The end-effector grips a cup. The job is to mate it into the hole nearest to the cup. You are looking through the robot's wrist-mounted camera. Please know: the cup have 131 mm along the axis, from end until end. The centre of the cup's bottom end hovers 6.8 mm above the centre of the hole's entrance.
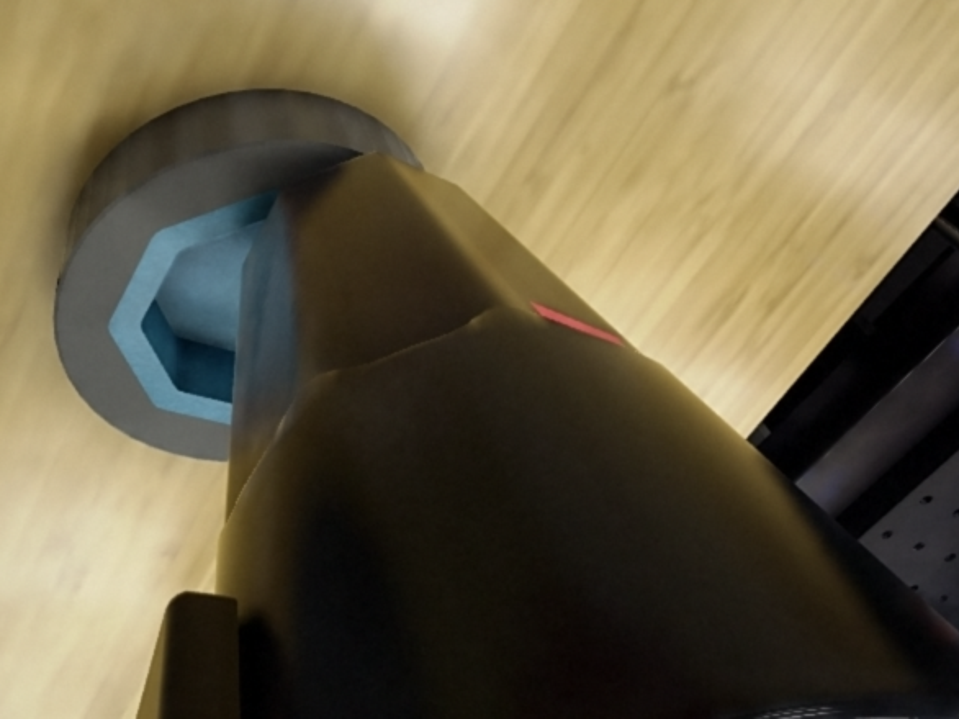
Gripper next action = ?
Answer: Swing the cup's back end 11° farther from the camera, pivoting on its leading end. Move the cup 23.7 mm left and 14.7 mm farther from the camera. Then push it straight in.
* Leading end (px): [364, 264]
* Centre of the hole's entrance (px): [268, 319]
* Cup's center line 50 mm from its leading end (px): [424, 410]
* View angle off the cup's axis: 30°
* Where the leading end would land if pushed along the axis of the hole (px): [358, 245]
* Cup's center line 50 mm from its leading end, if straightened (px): [425, 454]
